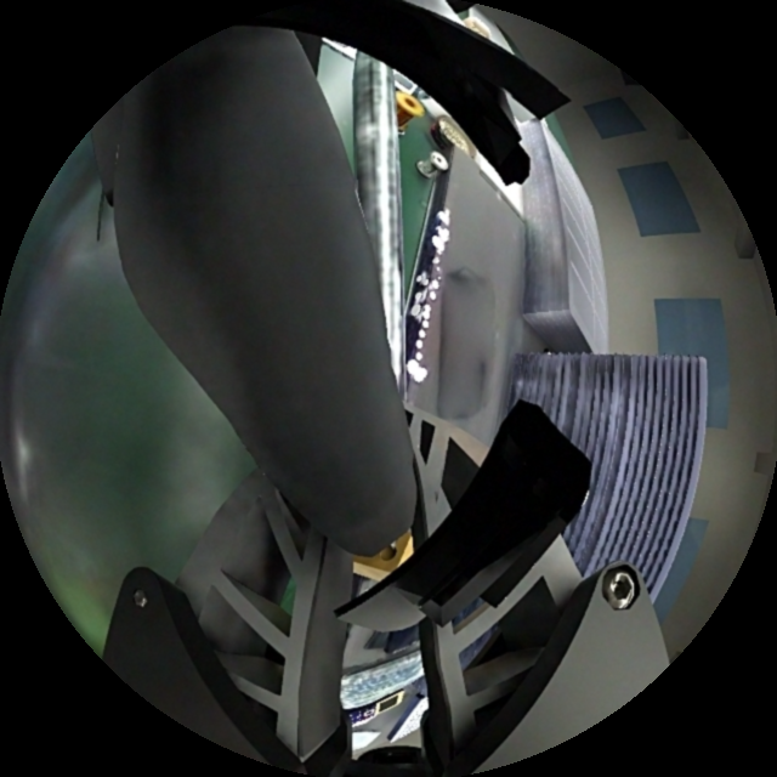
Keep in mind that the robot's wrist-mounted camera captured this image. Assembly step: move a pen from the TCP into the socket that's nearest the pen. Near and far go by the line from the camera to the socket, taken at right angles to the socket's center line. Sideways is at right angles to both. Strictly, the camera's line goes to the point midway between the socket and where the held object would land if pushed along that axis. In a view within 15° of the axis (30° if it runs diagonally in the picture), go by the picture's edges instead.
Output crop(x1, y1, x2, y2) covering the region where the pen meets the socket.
crop(340, 490, 470, 620)
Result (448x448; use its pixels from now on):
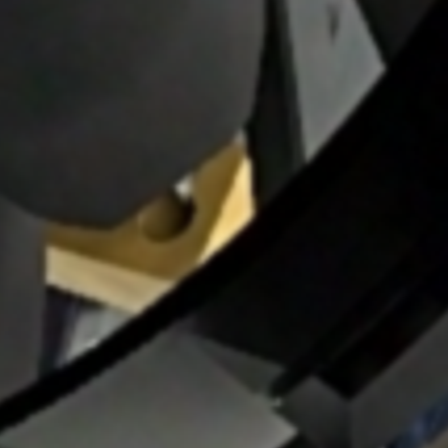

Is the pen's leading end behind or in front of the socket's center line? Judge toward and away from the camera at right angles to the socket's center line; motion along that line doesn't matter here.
In front

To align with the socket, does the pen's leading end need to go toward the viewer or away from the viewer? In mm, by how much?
Away, 3 mm

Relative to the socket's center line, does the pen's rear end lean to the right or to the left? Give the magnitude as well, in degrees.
Can't tell exactly from this view: probably between 16° right and 48° right. A closer look or another angle would help.

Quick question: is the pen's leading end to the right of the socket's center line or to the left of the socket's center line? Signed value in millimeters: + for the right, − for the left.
3
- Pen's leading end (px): (184, 199)
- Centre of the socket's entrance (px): (166, 214)
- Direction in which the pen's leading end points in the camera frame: [0.04, 0.90, 0.43]
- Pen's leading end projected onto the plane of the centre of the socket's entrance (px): (195, 209)
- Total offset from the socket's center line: 4 mm
